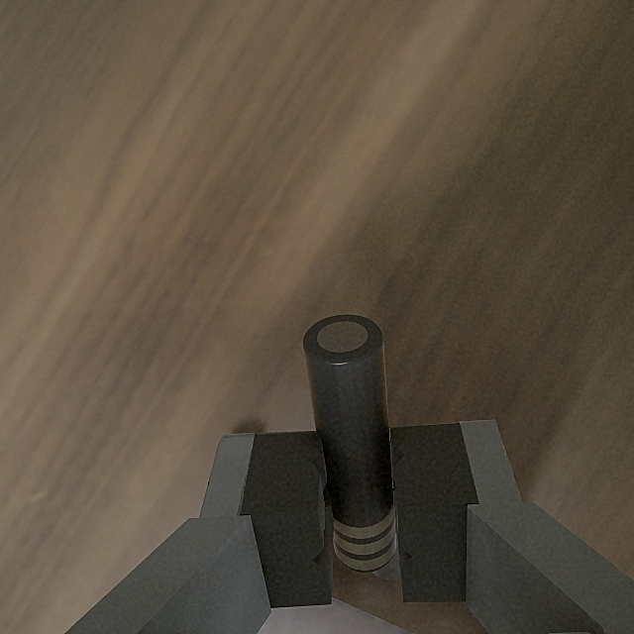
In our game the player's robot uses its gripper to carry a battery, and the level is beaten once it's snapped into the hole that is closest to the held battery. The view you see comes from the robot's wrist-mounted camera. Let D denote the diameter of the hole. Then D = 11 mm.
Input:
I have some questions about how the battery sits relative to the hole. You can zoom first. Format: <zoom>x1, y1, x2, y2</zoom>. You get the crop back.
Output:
<zoom>190, 244, 580, 634</zoom>
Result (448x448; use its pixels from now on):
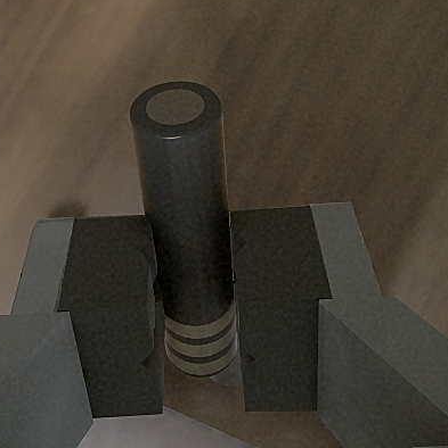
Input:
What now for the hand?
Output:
Swing the battery's rear end 13.1° away from the camera, pivoting on its leading end. Shift the battery 5 mm right and 2 mm away from the camera. Then guide it straight in.
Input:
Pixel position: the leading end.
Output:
[201, 351]
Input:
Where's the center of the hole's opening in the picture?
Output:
[237, 358]
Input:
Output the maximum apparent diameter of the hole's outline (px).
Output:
75 px
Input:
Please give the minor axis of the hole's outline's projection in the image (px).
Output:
54 px
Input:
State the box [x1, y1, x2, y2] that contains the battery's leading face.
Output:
[166, 321, 237, 383]
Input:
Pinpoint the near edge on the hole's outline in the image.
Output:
[239, 386]
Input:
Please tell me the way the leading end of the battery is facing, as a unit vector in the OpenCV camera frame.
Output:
[0.11, 0.81, 0.57]
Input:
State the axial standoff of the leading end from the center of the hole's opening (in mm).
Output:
3 mm
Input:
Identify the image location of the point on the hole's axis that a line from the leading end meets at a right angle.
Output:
[236, 339]
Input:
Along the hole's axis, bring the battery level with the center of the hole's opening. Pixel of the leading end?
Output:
[203, 370]
